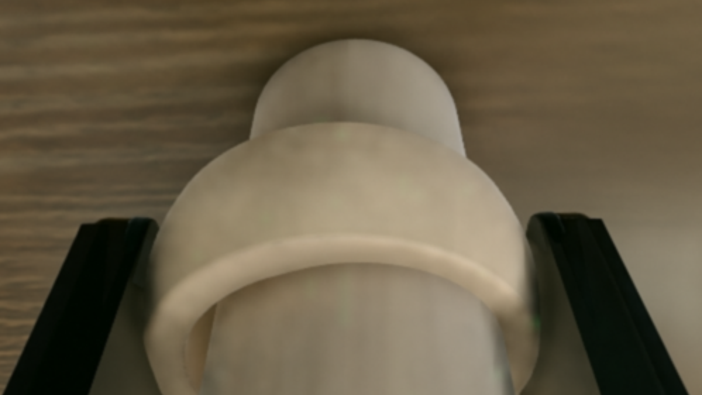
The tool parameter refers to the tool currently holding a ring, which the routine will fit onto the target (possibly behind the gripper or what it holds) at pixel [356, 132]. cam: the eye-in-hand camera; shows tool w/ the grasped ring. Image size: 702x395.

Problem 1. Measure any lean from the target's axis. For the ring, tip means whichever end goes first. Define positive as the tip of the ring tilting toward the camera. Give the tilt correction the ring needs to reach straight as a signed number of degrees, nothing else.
-6
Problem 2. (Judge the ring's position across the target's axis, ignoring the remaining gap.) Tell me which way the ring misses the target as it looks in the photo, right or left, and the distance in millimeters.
Left, 2 millimeters
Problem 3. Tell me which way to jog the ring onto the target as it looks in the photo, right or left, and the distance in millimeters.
Right, 2 millimeters
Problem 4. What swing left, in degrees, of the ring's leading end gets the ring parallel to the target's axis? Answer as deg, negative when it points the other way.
-1
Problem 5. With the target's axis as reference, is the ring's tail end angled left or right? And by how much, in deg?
Right, 1°
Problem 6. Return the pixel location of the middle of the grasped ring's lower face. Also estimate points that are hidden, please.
(342, 253)
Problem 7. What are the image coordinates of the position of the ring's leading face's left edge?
(168, 254)
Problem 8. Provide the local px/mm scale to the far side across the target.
5.8
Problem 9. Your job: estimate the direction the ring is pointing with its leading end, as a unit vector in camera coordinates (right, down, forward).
[-0.02, -0.70, 0.71]
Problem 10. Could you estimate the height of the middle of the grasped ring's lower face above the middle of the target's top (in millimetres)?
25 mm
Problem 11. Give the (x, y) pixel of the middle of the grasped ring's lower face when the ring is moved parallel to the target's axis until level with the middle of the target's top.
(344, 134)
